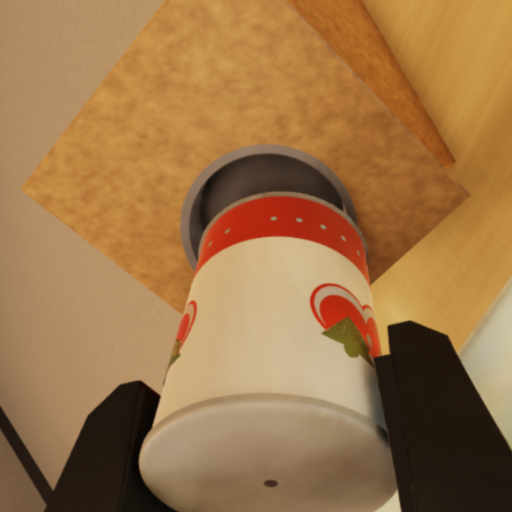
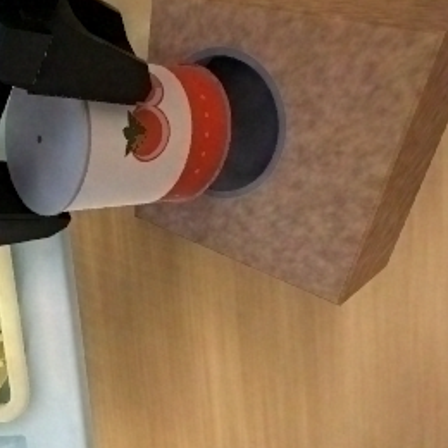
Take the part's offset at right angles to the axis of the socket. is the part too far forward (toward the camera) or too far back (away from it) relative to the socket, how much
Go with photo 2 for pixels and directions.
too far back, 5.1 mm
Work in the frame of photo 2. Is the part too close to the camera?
No.
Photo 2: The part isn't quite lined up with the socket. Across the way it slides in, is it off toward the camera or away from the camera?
away
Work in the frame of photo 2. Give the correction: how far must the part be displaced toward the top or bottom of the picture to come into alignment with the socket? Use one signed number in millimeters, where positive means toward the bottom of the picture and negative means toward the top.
+3.2 mm
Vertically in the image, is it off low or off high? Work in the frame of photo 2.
High
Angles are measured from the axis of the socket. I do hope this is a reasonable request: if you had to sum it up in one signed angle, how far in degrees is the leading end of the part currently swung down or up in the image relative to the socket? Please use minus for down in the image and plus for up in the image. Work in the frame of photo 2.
-17°
